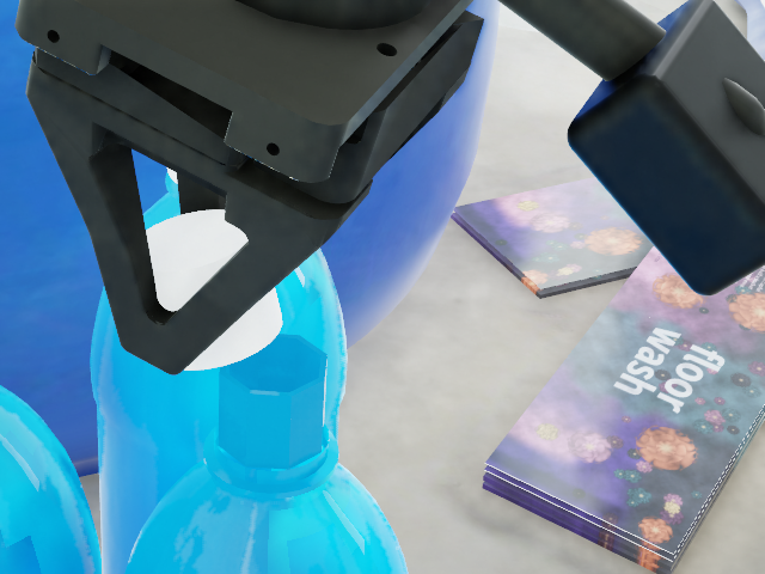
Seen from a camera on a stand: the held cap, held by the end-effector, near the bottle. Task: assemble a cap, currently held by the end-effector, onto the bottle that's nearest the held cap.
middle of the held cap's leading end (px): (215, 334)
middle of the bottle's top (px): (273, 363)
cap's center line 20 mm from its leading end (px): (195, 256)
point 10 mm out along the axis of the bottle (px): (274, 327)
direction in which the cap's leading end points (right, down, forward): [0.19, 0.87, 0.46]
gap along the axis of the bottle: 6.7 mm
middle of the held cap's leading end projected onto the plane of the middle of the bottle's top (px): (215, 358)
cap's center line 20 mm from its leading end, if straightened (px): (216, 259)
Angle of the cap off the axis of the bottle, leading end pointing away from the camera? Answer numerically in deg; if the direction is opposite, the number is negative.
-6.2
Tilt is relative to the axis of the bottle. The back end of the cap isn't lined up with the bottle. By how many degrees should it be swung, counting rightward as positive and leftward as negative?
+13.6°
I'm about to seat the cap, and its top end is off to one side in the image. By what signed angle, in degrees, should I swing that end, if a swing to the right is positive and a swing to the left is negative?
13.6°
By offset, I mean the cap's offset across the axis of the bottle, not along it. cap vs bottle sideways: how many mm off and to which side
13.2 mm, left
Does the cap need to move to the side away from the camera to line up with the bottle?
No
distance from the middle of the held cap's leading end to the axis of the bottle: 13.3 mm
